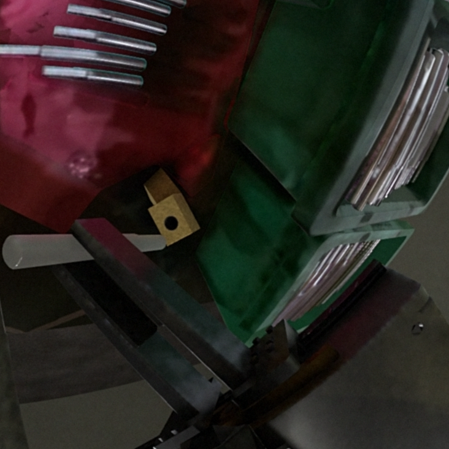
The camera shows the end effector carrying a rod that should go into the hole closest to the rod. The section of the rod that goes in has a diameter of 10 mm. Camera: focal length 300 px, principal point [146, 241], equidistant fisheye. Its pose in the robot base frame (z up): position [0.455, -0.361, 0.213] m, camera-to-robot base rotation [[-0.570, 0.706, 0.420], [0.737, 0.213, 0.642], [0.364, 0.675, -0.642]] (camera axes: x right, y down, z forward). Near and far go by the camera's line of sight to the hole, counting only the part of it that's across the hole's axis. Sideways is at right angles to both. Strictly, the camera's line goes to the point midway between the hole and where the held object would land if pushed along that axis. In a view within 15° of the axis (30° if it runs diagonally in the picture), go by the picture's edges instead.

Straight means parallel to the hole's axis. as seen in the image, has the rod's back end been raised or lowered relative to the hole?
it's been raised.

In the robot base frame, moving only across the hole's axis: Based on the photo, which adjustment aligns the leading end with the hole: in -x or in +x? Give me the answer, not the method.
-x

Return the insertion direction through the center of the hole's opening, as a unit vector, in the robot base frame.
[0.00, 0.84, -0.54]

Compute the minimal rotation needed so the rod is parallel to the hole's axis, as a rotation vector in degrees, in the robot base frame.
[-7, 3, 5]

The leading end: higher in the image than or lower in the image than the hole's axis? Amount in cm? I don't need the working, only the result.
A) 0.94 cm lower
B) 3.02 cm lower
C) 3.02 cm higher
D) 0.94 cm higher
A

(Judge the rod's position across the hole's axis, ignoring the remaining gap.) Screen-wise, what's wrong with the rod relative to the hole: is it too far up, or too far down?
It's too far down on the screen.

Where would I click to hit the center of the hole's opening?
[171, 223]

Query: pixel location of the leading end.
[160, 242]

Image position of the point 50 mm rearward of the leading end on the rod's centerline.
[122, 244]

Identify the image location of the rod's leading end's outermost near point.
[166, 239]

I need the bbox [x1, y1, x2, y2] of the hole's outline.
[164, 216, 177, 230]

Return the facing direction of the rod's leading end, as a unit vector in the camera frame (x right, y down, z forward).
[0.44, -0.03, 0.90]

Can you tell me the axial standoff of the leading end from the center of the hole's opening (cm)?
2.59 cm

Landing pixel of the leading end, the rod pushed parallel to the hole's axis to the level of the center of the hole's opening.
[173, 235]

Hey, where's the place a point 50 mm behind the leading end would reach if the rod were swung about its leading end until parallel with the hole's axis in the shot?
[124, 259]
